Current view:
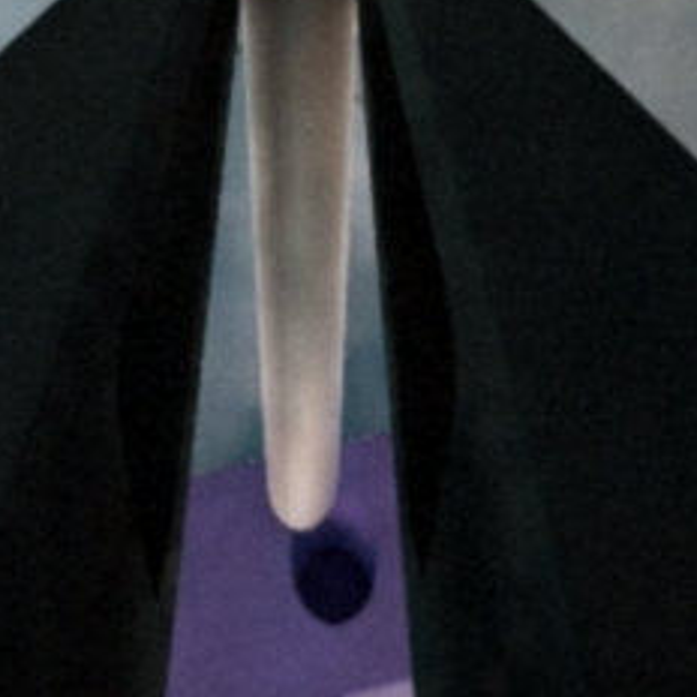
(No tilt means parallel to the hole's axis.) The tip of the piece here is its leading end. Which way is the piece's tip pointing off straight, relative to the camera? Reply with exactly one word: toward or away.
away
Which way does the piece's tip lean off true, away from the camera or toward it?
Away
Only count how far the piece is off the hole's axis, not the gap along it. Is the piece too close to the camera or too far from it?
Too far
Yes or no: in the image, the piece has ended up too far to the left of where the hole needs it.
Yes
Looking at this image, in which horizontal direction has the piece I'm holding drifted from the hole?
To the left.
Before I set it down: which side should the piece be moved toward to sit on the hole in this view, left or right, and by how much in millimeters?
Right, 6.8 millimeters
